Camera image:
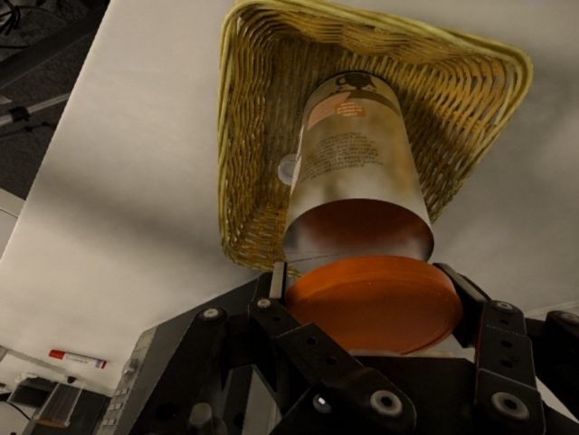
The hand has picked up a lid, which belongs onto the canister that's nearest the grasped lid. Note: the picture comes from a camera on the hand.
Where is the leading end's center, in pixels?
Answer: (364, 308)
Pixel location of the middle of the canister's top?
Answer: (355, 251)
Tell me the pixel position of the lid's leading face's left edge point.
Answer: (282, 315)
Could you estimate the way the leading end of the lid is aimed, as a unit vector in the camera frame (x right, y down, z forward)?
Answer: [0.00, -0.69, 0.72]
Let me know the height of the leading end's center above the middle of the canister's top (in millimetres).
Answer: 26 mm
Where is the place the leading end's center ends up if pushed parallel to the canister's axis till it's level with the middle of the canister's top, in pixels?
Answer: (362, 260)
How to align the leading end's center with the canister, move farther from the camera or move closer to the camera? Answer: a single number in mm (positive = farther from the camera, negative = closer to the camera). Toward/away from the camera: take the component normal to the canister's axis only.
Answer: -8
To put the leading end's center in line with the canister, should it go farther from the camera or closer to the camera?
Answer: closer
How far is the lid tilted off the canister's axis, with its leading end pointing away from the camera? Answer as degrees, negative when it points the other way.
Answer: 3
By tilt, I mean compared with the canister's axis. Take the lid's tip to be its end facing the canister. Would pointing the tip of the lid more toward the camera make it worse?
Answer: No
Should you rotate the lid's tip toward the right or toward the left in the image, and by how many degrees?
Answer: Toward the right, 7°
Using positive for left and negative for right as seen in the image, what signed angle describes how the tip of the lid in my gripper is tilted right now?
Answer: 7°
